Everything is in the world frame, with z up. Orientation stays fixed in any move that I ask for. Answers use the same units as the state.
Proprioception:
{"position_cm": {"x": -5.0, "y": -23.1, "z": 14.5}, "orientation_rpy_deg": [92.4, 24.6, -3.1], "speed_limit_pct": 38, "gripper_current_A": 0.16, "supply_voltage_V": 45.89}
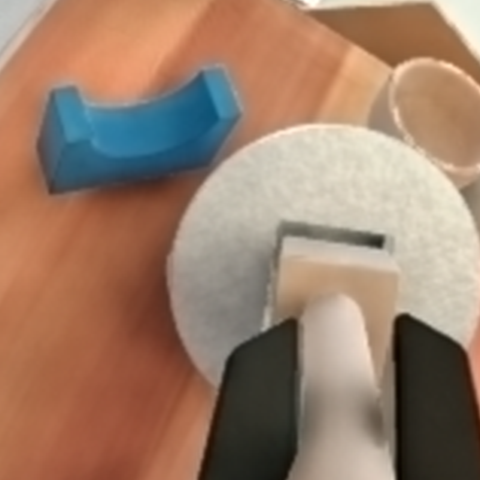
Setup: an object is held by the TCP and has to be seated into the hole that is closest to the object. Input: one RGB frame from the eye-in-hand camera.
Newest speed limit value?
38%
